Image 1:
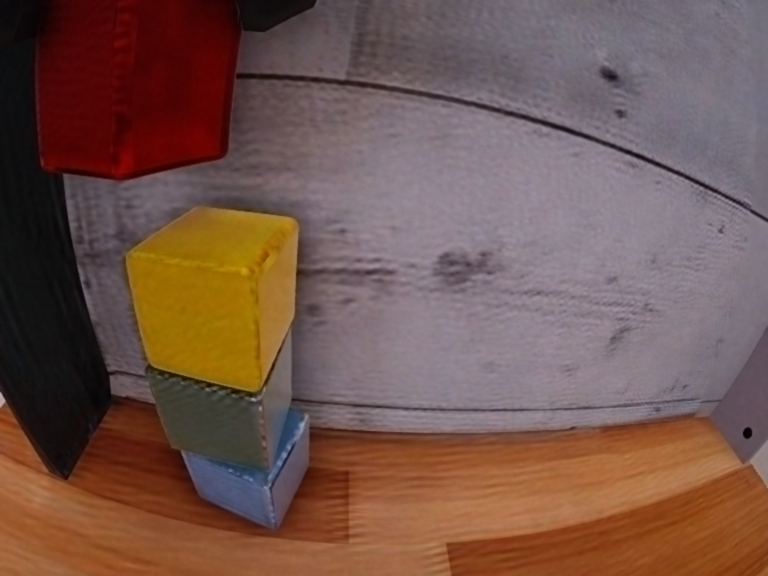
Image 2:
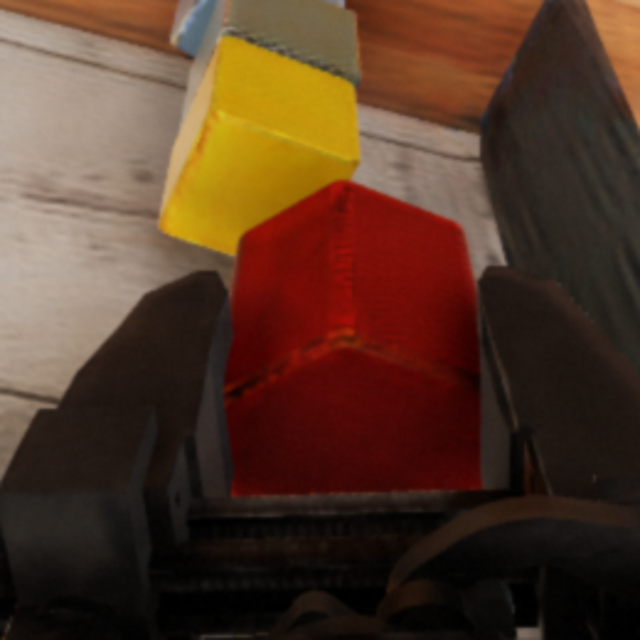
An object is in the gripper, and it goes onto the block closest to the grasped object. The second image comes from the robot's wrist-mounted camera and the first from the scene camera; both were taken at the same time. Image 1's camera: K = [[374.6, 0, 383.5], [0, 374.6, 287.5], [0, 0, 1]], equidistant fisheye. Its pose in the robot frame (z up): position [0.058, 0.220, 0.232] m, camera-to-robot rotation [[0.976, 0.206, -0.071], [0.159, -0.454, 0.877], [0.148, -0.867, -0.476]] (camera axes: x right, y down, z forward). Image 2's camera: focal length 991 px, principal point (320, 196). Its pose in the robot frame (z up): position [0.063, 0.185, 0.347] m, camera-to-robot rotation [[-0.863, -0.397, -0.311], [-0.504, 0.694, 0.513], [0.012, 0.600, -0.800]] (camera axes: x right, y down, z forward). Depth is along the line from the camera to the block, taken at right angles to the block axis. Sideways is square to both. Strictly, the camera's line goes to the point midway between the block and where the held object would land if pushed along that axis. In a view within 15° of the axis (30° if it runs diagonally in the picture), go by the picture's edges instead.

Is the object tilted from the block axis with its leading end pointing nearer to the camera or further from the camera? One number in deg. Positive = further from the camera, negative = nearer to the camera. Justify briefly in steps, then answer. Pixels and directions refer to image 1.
Leading end at (139, 147)
20 mm back along its center line: (142, 50)
If it were straight, that would be at (142, 50)
The difference has a component of 1.5 px nearer to the camera
At about 0.64 px/mm, that's 1.5 / 0.64 = 2.3 mm
Its back end leans asin(2.3 / 20) = 7° that way, so its leading end points further from the camera
Answer: 7

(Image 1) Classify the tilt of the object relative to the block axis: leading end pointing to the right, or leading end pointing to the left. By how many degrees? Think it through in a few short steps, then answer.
Leading end at (139, 147)
20 mm back along its center line: (142, 50)
If it were straight, that would be at (142, 50)
The difference has a component of 0.9 px to the right
At about 4.89 px/mm, that's 0.9 / 4.89 = 0.2 mm
Its back end leans asin(0.2 / 20) = 1° that way, so its leading end points to the left
Answer: 1° left

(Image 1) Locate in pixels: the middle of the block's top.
(217, 230)

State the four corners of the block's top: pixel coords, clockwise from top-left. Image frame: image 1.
(124, 250), (193, 204), (298, 217), (256, 270)

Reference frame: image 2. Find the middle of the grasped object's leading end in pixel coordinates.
(354, 283)

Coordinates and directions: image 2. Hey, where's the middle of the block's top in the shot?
(256, 200)

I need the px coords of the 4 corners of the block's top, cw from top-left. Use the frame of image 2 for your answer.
(209, 111), (359, 164), (296, 278), (157, 233)

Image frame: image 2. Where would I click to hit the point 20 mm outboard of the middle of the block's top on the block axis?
(251, 273)

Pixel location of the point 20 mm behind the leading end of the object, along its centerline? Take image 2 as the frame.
(355, 359)

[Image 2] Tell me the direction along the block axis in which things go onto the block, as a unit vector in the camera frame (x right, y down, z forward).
[-0.01, -0.60, 0.80]

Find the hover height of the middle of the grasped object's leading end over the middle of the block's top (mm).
17.3

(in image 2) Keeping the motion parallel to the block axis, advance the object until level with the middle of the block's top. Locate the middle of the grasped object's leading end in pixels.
(350, 220)

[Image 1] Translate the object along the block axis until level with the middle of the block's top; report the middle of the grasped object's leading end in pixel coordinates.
(144, 226)

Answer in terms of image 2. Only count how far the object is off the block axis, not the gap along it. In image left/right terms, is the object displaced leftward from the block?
No

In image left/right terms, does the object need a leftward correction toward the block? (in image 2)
Yes
